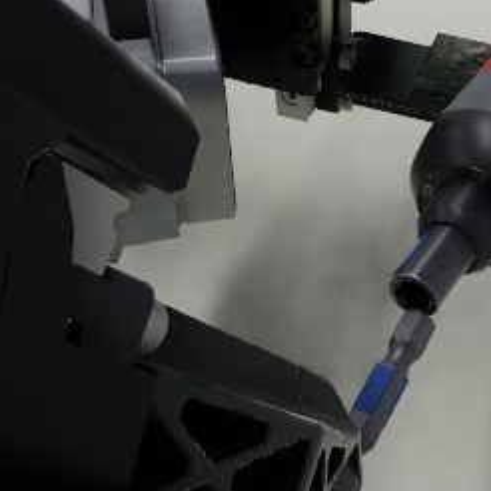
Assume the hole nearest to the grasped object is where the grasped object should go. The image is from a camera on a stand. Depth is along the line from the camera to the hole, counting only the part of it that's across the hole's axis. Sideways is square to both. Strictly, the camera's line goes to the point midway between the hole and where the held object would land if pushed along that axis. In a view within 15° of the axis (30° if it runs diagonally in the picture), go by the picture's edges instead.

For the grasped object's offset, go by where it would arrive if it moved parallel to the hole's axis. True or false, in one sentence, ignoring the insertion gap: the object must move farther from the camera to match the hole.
False, it must not move farther from the camera.
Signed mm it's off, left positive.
-3.6 mm
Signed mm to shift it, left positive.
3.6 mm
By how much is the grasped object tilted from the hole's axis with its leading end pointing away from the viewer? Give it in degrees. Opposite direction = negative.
-8
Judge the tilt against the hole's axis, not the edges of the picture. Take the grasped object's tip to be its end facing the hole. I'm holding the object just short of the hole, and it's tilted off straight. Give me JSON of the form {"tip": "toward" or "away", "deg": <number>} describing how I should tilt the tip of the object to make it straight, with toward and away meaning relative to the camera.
{"tip": "away", "deg": 8}
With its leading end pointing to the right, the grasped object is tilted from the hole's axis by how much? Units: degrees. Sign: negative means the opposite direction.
-7
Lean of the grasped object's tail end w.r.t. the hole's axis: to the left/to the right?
Right
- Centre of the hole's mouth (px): (412, 296)
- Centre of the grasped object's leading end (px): (421, 318)
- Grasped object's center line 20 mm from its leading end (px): (372, 409)
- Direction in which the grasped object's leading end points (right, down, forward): [0.39, -0.75, 0.53]
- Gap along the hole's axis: 0.5 mm
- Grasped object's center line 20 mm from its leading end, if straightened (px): (365, 396)
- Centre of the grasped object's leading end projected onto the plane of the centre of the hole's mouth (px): (422, 317)
